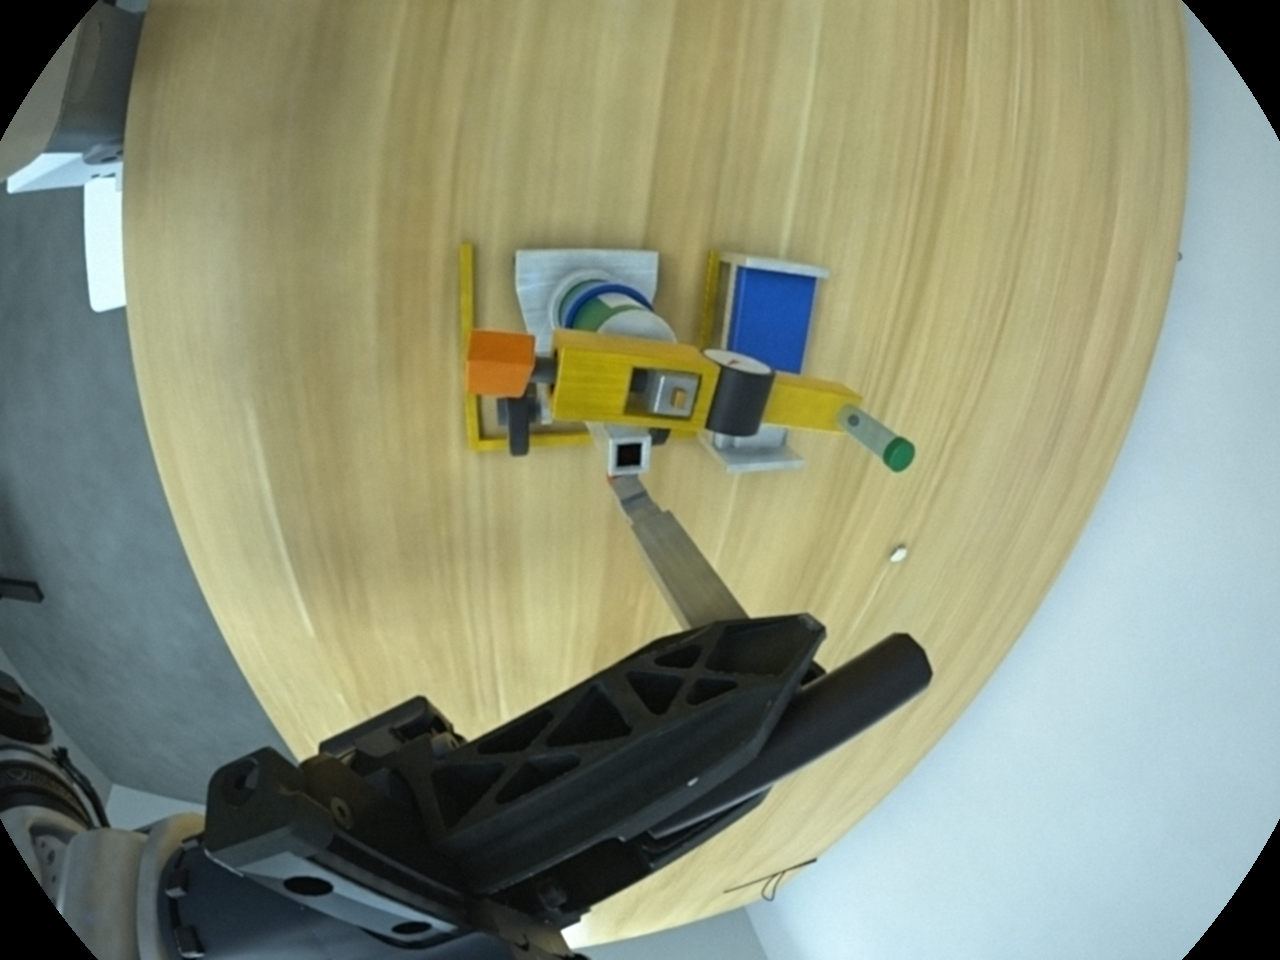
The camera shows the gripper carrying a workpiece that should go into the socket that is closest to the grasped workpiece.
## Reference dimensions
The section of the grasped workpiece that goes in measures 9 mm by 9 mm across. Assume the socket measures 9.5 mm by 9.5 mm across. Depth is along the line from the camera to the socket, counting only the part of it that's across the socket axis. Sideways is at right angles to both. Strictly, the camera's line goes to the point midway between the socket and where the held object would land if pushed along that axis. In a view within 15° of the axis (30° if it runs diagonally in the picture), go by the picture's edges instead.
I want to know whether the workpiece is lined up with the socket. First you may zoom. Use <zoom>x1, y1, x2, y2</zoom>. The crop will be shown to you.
<zoom>530, 430, 660, 560</zoom>
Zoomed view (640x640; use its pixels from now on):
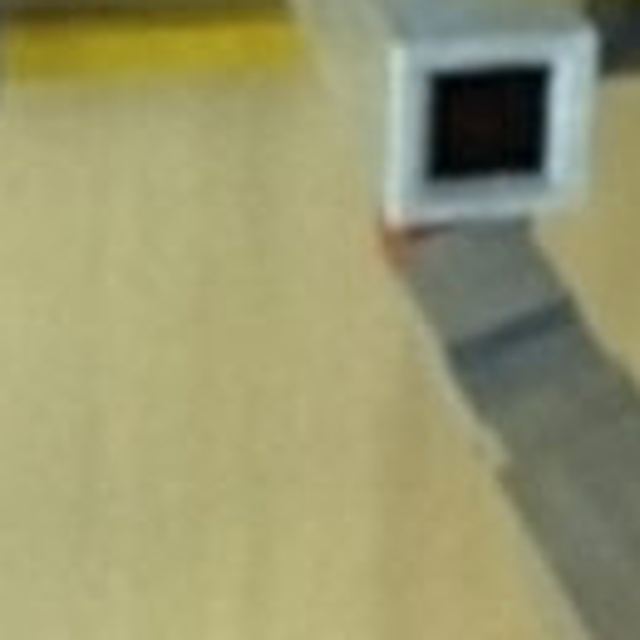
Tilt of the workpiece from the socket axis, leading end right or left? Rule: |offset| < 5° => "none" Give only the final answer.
none
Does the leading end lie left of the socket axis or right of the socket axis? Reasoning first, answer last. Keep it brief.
Leading end at (455, 268), socket at (493, 129)
Gap along the axis ≈ 15.6 mm
Pushed straight in, it lands at (403, 162)
Its miss has a component of 94.4 px left
Scale that way ≈ 13.69 px/mm
Offset = 94.4 / 13.69 = 6.9 mm
So: Left
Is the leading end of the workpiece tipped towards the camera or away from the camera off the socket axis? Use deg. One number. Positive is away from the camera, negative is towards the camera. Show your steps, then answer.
If it were straight, the workpiece would be seen about 34° from end-on
It's seen about 33° from end-on
Its rear end leans 34 - 33 = 1° towards the camera, so its leading end points away from the camera
So: 1
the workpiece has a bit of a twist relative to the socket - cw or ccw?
ccw
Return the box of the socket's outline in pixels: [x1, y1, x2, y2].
[422, 61, 564, 196]
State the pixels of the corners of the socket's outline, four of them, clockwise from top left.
(427, 71), (564, 61), (556, 185), (422, 196)
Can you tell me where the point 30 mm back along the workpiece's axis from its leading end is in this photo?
(609, 505)
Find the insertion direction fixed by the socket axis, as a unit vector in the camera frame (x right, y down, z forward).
[-0.27, -0.49, 0.83]
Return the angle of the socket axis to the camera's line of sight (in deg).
31°
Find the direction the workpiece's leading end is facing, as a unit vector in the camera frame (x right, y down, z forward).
[-0.32, -0.45, 0.83]
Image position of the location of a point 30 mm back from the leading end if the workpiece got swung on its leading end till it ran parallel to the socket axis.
(582, 526)
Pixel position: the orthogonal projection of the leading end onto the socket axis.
(552, 232)
